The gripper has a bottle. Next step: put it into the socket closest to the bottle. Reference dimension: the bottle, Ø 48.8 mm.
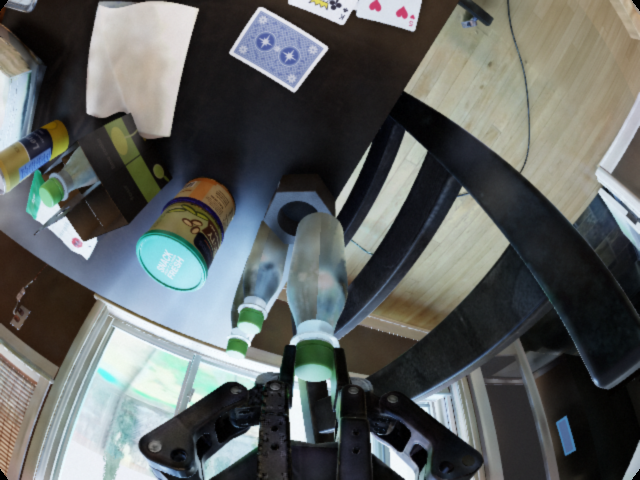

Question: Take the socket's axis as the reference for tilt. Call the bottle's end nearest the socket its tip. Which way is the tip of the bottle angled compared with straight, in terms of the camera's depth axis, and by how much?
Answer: Away from the camera, 6°
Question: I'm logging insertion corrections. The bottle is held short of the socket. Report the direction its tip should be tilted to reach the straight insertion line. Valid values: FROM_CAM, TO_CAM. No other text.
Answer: TO_CAM
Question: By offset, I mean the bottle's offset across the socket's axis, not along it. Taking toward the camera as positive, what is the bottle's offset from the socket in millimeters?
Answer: 8.4 mm
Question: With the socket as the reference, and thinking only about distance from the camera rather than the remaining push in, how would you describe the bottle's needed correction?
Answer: Further from the camera
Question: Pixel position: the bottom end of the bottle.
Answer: (319, 233)
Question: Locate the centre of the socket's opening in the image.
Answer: (298, 219)
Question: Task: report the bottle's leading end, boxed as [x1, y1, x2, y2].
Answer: [296, 212, 343, 252]
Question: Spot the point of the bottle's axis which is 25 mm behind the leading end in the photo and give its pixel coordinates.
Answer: (319, 246)
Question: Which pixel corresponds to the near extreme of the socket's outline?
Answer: (300, 201)
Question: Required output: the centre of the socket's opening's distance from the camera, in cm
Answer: 31.6 cm
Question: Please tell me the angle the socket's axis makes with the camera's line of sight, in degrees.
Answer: 35
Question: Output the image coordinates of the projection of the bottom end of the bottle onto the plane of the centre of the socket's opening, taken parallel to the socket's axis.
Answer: (320, 216)
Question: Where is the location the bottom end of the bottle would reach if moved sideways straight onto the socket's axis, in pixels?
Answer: (295, 236)
